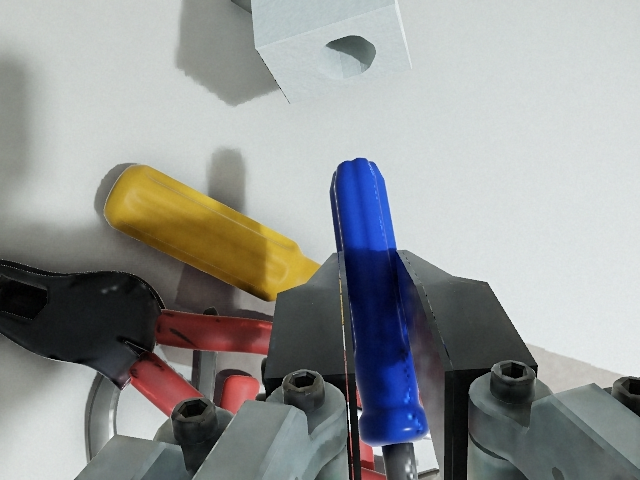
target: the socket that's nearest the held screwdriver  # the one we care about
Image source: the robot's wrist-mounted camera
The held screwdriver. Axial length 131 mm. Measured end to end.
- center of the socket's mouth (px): [345, 58]
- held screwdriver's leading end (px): [354, 166]
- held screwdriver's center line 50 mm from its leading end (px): [384, 361]
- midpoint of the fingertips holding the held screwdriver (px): [369, 260]
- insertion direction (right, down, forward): [-0.11, -0.91, 0.40]
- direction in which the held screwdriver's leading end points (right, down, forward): [-0.11, -0.91, 0.39]
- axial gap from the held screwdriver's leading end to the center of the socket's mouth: 36 mm
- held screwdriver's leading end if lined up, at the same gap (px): [364, 168]
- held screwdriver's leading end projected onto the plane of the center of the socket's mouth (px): [336, 54]
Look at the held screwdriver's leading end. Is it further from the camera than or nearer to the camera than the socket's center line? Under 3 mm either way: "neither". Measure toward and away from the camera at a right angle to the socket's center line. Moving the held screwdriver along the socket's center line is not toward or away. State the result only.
neither
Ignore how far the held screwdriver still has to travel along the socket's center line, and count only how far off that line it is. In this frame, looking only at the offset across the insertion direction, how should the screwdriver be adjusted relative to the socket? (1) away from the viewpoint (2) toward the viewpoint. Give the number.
1
